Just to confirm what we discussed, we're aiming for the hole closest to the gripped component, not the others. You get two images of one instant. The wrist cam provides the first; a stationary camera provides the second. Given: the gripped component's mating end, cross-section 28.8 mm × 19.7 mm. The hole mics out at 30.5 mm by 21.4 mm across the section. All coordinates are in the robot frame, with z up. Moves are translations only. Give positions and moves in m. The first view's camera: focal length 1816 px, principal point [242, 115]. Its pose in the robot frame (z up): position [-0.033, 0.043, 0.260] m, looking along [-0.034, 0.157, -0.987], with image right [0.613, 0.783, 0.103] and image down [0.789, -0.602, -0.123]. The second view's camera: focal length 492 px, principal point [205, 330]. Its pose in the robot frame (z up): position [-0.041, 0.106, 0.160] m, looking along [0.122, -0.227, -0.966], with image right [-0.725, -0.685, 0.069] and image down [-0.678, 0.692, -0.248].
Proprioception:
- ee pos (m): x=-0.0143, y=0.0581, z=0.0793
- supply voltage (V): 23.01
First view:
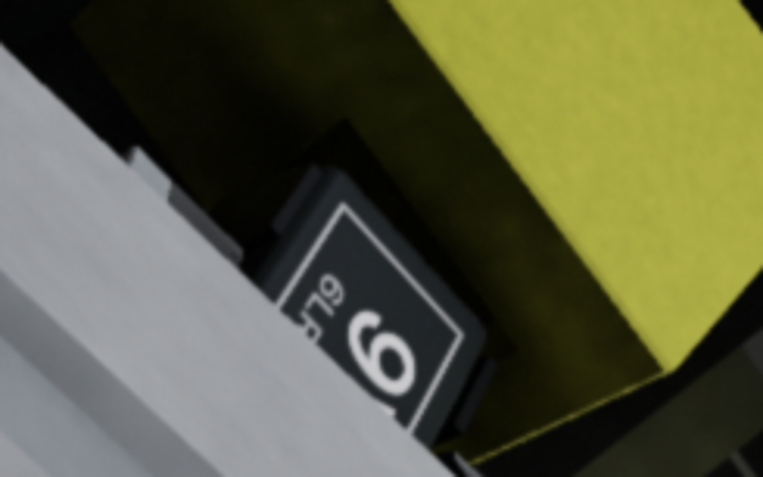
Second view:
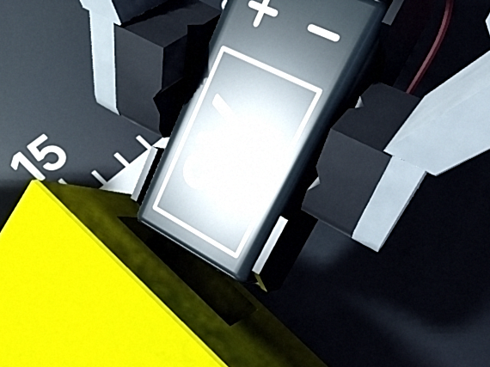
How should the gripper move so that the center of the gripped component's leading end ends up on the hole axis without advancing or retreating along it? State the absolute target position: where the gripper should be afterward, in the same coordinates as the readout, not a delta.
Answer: x=-0.0130, y=0.0564, z=0.0769

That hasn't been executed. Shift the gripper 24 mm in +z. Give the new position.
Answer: x=-0.0143, y=0.0581, z=0.1033
